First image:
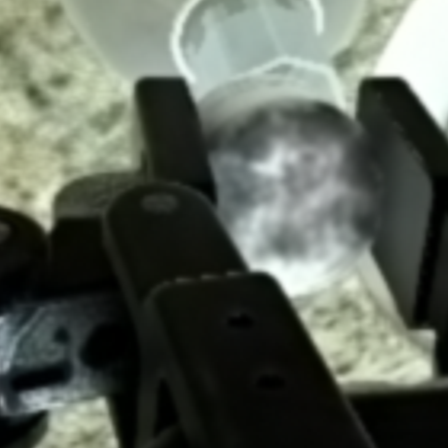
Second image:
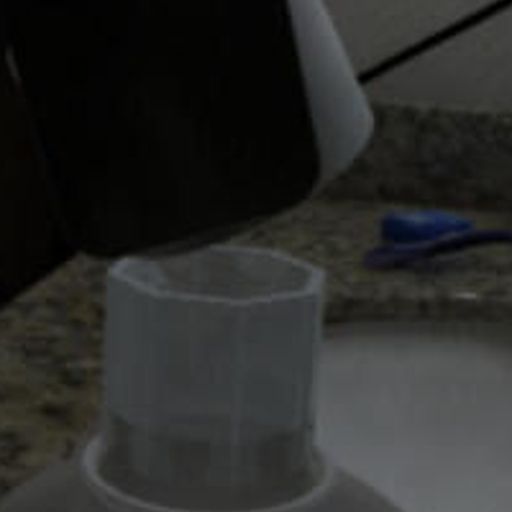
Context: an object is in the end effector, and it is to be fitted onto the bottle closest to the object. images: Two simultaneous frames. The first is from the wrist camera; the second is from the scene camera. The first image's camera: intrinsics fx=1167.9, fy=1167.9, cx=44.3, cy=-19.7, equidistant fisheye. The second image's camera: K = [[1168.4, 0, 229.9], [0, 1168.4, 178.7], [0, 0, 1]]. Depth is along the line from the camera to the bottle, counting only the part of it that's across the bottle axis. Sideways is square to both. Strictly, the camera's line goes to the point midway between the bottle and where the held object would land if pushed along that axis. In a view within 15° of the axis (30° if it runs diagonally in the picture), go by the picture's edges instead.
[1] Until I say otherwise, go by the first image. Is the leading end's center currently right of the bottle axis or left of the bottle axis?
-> Left
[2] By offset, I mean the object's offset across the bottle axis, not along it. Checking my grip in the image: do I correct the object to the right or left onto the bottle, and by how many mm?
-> Right, 5.2 mm
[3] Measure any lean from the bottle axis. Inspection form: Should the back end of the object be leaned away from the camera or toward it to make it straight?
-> The back end should be leaned 29° away from the camera.
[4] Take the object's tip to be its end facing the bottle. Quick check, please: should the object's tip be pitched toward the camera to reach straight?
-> Yes
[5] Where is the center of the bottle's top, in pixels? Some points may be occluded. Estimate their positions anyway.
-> (278, 113)
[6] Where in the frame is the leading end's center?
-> (261, 165)
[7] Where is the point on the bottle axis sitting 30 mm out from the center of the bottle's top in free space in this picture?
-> (328, 247)
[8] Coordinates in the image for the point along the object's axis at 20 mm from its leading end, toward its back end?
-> (287, 199)
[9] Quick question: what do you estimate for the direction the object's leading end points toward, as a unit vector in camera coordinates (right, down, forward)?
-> [0.01, -0.08, 1.00]
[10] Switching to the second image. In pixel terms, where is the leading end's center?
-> (237, 173)
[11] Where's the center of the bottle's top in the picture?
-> (218, 270)
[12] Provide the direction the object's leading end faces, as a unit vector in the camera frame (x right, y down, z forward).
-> [0.43, 0.84, 0.34]
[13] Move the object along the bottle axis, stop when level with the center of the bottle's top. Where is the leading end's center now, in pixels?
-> (233, 284)
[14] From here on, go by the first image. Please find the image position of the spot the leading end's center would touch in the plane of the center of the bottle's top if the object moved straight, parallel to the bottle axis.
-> (245, 118)
